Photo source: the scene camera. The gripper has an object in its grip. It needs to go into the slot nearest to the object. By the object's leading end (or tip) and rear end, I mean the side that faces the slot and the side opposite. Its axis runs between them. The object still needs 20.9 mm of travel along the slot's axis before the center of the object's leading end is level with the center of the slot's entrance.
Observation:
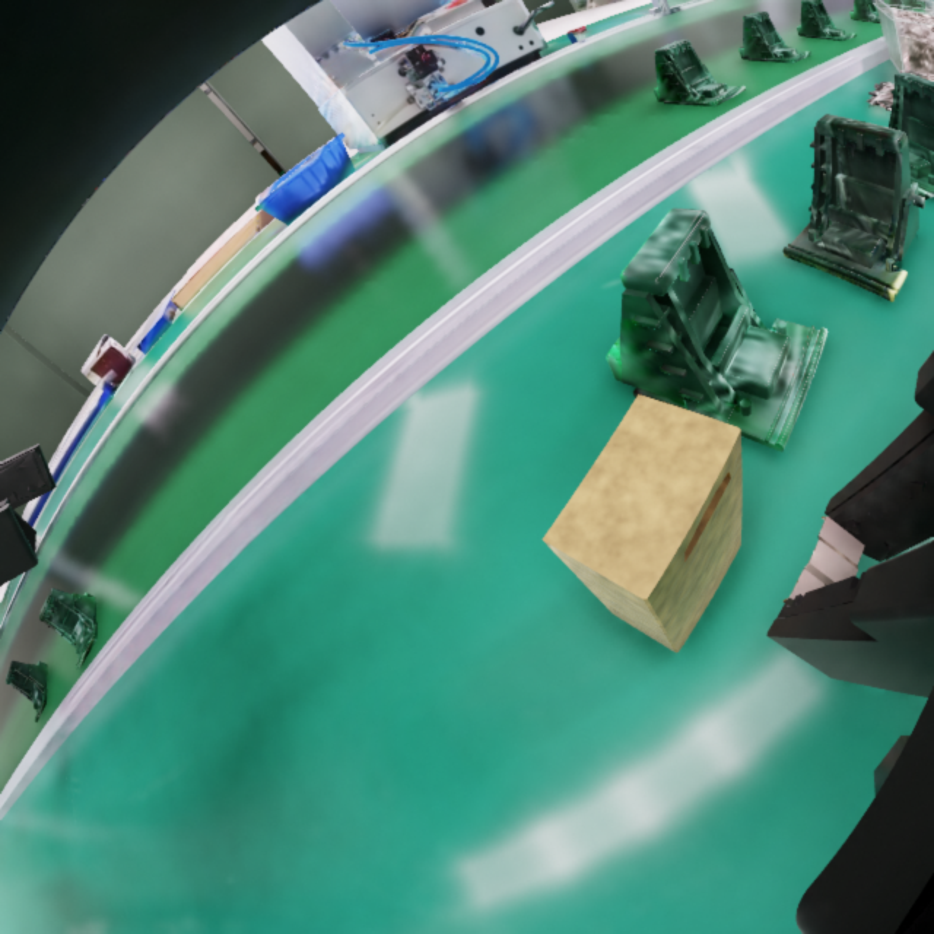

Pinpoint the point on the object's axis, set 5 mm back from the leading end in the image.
(827, 571)
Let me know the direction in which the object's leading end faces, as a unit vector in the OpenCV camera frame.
[-0.78, -0.53, 0.33]
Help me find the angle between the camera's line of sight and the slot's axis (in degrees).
76
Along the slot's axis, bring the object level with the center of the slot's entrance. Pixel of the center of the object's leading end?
(708, 509)
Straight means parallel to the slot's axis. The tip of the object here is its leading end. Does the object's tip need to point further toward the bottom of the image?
Yes
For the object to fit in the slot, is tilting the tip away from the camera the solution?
Yes
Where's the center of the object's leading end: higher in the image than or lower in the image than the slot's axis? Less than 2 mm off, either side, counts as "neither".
neither
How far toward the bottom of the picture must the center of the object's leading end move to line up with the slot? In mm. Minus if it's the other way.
+0.5
